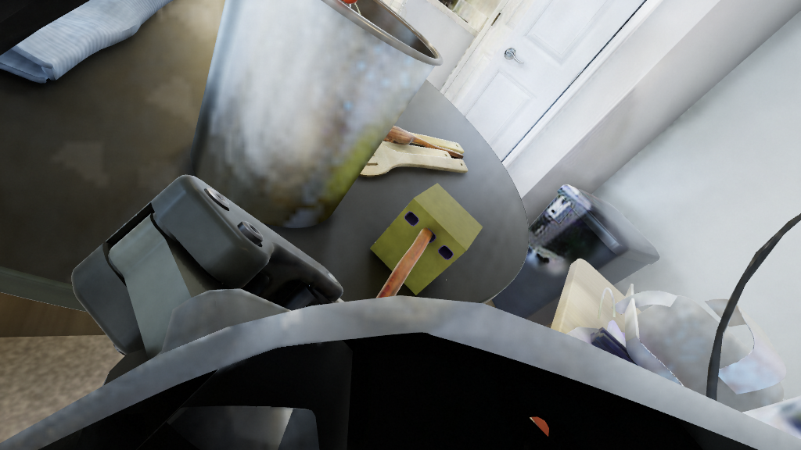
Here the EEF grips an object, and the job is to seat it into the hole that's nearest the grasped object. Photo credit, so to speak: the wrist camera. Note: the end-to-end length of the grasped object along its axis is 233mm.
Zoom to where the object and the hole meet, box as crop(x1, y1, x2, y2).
crop(380, 190, 480, 290)
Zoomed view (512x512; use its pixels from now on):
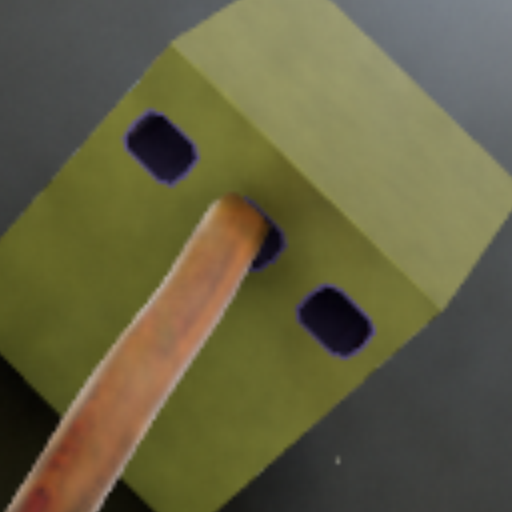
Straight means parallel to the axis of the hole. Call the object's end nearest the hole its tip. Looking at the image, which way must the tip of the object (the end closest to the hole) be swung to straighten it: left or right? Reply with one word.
right
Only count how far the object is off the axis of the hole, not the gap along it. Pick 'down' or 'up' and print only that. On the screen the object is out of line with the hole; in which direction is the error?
up
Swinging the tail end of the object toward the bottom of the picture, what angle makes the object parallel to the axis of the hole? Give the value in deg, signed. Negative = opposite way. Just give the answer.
-2
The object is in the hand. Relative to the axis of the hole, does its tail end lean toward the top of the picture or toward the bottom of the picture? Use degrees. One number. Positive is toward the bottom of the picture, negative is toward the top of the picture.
+2
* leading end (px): (239, 217)
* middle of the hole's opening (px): (247, 233)
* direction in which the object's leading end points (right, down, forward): [0.32, -0.36, 0.88]
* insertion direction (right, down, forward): [0.42, -0.32, 0.85]
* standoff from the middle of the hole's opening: 0.9 mm
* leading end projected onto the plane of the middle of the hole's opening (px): (242, 215)
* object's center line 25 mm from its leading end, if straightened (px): (178, 274)
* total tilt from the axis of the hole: 7°
